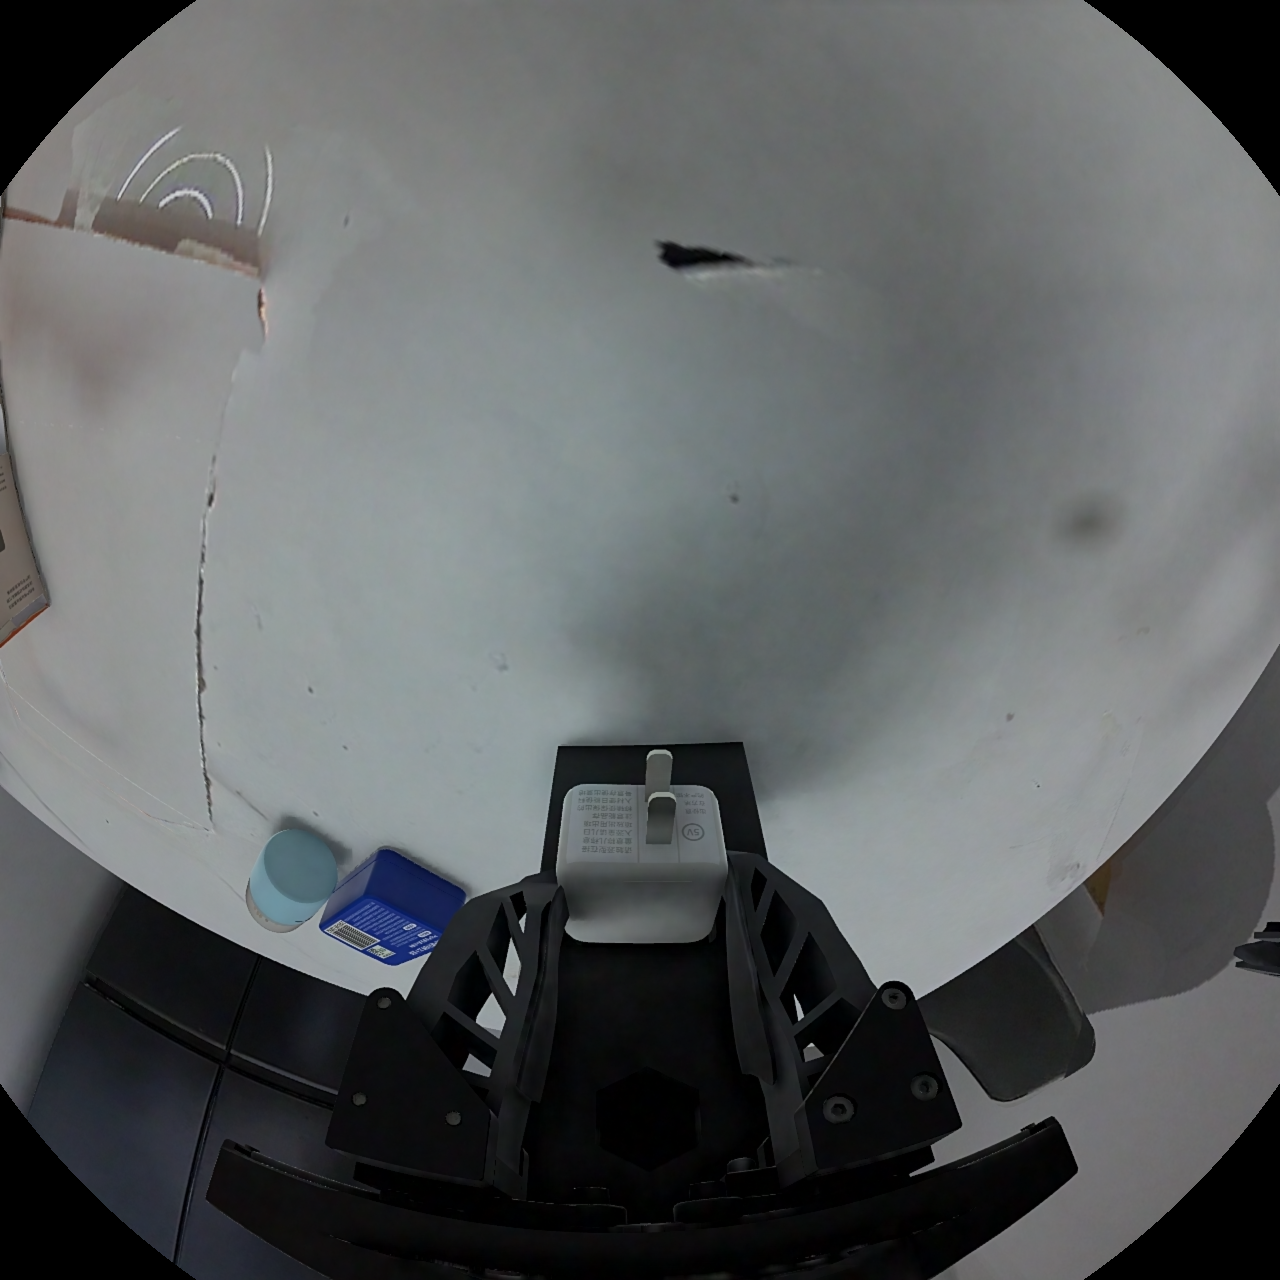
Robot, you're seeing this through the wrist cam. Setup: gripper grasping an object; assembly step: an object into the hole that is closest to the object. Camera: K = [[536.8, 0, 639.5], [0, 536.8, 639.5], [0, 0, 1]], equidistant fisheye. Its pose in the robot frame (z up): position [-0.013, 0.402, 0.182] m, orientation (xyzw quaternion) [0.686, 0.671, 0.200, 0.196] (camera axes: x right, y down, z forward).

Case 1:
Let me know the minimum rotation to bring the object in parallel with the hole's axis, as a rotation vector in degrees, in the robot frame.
[0, 2, 3]
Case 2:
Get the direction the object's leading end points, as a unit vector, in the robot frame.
[1.00, -0.06, 0.03]
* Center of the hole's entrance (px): [644, 904]
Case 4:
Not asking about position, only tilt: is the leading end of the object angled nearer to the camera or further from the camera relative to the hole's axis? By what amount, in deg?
Nearer, 1 degree
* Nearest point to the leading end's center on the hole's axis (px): [643, 896]
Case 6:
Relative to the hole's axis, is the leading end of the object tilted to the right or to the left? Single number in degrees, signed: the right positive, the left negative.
-3
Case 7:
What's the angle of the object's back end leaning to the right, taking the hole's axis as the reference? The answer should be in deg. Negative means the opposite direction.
+3
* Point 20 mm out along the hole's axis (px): [643, 867]
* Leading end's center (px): [637, 906]
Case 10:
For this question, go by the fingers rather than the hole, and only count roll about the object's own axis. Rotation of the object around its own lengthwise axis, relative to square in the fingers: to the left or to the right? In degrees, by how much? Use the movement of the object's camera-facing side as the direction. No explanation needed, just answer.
Left, 1 degree
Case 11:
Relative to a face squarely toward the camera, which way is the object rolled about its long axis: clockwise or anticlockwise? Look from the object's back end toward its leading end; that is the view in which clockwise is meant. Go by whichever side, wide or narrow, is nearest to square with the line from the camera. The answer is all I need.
Anticlockwise
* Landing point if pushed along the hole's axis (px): [637, 913]
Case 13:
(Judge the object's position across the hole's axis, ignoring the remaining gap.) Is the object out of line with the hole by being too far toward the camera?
Yes
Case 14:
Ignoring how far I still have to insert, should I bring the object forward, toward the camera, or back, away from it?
I should bring it back.
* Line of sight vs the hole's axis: 29 degrees
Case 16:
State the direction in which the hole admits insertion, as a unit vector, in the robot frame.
[1.00, 0.00, 0.00]
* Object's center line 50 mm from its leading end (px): [644, 788]
